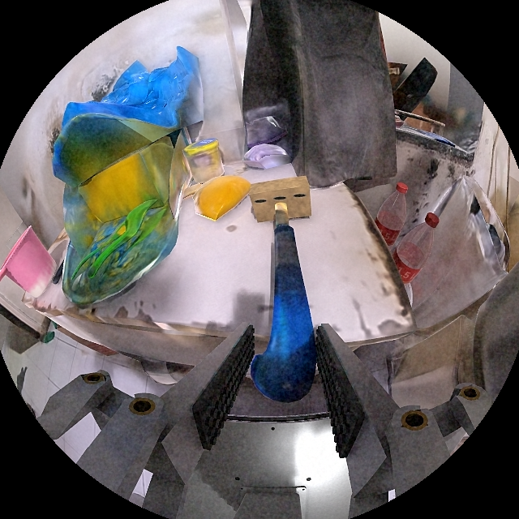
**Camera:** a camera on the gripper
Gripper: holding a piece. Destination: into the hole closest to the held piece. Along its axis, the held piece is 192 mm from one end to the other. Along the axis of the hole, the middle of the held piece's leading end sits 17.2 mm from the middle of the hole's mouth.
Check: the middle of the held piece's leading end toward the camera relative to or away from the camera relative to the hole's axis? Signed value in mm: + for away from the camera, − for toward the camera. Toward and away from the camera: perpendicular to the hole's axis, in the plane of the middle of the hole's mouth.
-4.6
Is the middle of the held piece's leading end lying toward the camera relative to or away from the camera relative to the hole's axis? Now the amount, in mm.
toward, 4.6 mm
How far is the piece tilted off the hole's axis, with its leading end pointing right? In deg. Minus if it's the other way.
-1
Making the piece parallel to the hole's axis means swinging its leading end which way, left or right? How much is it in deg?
right, 1°
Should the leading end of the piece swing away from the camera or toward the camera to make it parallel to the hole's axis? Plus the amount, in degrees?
toward, 3°
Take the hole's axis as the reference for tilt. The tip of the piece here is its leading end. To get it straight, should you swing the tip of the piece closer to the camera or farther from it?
closer
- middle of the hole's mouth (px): (279, 198)
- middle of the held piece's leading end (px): (280, 202)
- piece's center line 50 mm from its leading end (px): (283, 229)
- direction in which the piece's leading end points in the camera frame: [0.04, -0.73, 0.68]
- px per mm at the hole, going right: 0.8
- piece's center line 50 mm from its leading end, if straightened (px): (282, 231)
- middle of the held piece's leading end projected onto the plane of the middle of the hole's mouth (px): (280, 195)
